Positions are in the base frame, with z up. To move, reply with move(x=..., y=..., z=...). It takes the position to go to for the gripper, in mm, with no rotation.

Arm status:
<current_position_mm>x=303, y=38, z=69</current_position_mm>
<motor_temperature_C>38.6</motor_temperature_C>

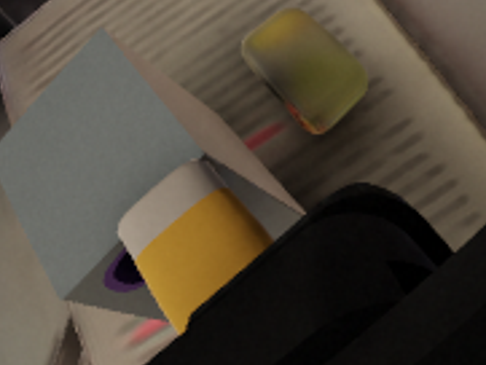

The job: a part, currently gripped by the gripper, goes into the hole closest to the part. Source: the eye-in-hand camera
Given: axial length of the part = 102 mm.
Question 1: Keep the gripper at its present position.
move(x=303, y=38, z=69)
